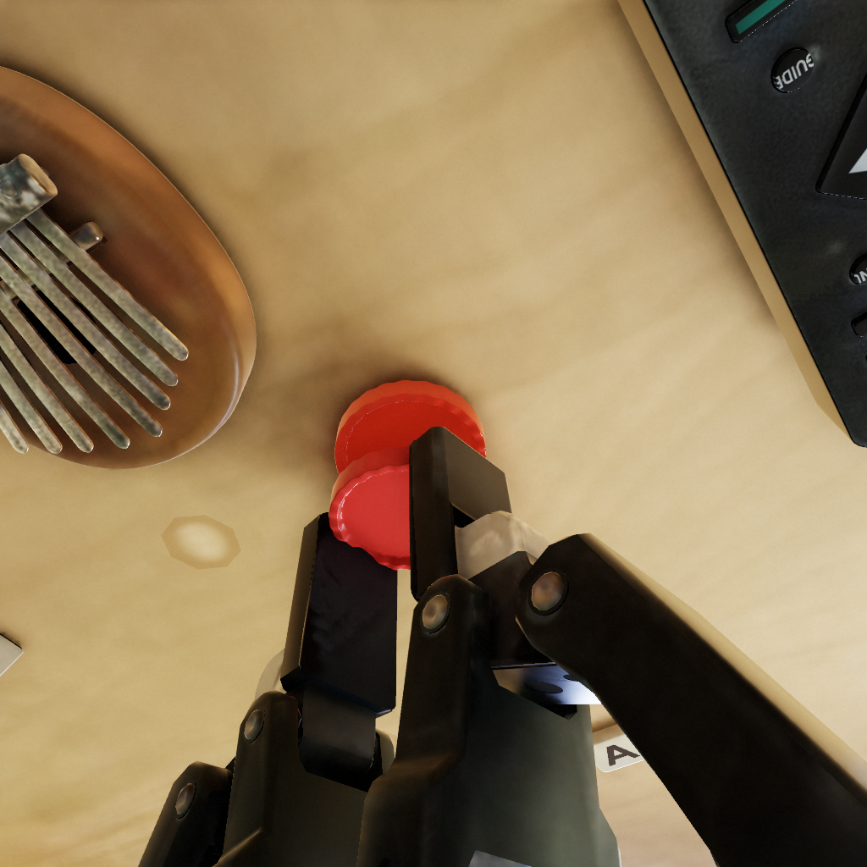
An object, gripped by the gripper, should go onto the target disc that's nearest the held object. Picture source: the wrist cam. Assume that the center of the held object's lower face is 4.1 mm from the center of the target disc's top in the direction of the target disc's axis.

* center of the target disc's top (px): x=410, y=459
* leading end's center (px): x=407, y=500
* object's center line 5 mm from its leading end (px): x=407, y=518
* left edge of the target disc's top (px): x=333, y=457
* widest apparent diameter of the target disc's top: 152 px
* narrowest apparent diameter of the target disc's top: 121 px
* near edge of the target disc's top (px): x=411, y=394
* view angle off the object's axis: 46°
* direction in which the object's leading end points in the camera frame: [-0.01, -0.65, 0.76]
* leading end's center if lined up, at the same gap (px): x=410, y=471
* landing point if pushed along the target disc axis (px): x=407, y=488
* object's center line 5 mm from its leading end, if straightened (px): x=407, y=517
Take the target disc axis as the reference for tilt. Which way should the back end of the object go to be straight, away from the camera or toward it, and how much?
Toward the camera, 5 degrees.
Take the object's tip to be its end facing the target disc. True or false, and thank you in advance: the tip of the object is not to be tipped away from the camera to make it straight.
False
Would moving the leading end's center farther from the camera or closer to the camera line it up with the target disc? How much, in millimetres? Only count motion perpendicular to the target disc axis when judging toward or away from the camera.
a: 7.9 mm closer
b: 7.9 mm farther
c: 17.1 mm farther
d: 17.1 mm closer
a
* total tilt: 5°
